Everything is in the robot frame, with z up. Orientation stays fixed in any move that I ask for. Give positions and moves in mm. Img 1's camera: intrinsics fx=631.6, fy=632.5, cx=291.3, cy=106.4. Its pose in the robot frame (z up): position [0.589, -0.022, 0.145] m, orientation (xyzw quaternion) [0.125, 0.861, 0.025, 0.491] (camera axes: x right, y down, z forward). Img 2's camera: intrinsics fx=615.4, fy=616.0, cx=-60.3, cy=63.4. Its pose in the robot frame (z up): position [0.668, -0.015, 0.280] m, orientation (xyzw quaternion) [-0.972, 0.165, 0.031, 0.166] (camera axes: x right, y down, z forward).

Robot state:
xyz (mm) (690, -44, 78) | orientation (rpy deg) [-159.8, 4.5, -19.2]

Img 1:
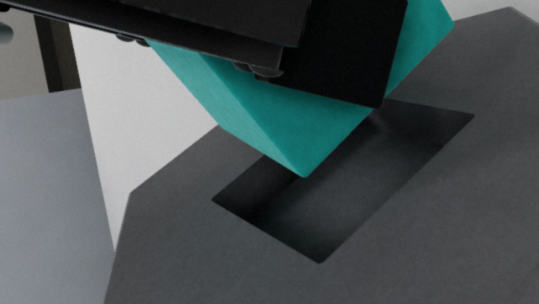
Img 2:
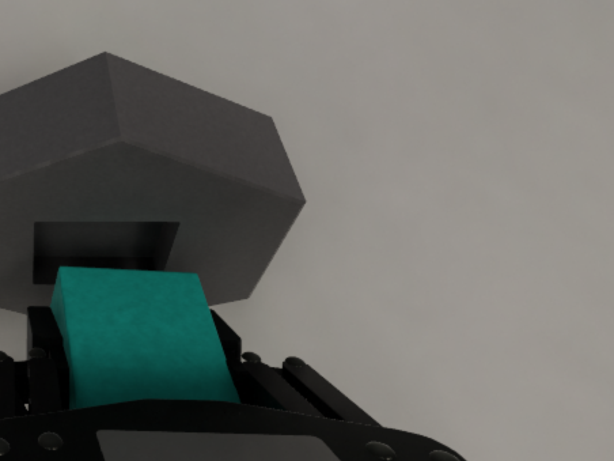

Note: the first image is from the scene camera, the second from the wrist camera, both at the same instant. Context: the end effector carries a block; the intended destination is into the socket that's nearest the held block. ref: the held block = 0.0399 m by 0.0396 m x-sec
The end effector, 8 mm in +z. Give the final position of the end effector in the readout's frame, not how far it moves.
(690, -44, 86)

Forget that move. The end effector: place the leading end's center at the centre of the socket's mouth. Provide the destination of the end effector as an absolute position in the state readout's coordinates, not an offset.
(691, -29, 80)
